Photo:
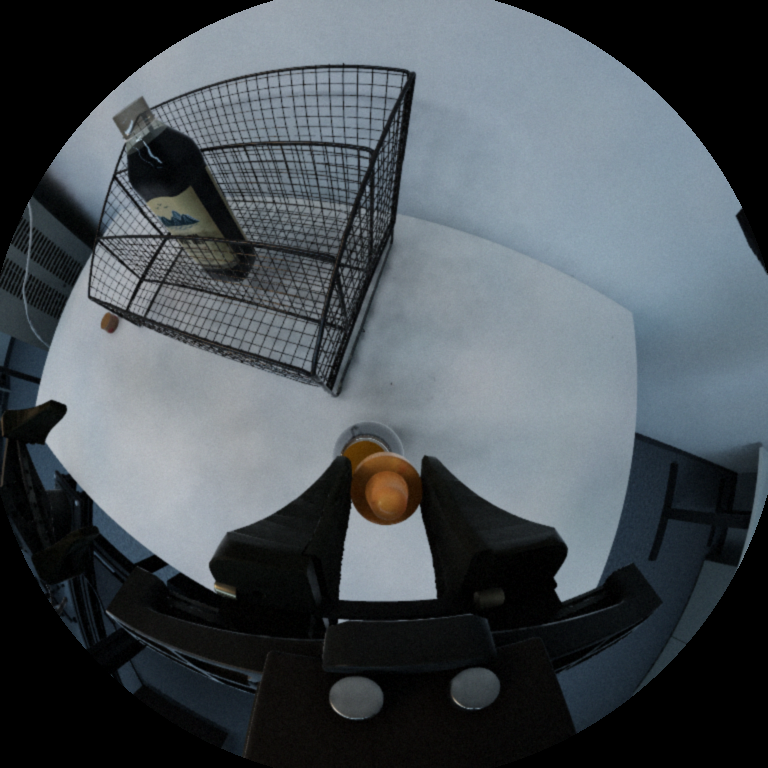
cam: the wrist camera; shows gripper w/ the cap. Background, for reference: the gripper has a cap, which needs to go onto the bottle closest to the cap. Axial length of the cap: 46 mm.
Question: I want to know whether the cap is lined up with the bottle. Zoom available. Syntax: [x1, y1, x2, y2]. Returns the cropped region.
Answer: [300, 410, 430, 540]
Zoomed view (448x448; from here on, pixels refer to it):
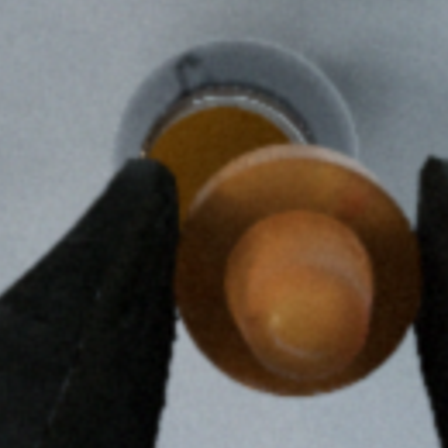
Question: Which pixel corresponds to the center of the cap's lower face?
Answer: (293, 256)
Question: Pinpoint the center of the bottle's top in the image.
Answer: (224, 187)
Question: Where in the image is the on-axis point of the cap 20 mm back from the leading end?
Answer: (298, 282)
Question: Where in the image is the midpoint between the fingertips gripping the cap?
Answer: (297, 221)
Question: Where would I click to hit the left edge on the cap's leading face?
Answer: (179, 255)
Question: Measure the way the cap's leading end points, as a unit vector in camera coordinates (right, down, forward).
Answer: [-0.02, 0.21, 0.98]
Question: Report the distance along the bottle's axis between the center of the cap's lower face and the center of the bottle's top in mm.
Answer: Unclear from nearly end-on: about 6 to 22 mm. A look from the side would settle it.
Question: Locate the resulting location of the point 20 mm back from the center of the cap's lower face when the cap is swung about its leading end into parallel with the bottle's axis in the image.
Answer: (300, 283)
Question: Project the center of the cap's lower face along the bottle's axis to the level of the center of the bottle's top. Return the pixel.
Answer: (289, 239)
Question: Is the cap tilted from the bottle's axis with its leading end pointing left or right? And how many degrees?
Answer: right, 1°
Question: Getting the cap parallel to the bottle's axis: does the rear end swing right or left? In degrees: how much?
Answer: right, 1°
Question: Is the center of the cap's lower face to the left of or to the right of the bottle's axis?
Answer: right
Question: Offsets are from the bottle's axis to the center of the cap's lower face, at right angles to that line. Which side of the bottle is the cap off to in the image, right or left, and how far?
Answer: Right, 10.0 mm
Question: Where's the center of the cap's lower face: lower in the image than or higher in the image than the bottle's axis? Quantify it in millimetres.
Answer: lower, 8.1 mm
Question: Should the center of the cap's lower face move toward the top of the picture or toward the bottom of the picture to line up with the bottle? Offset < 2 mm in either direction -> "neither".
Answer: up
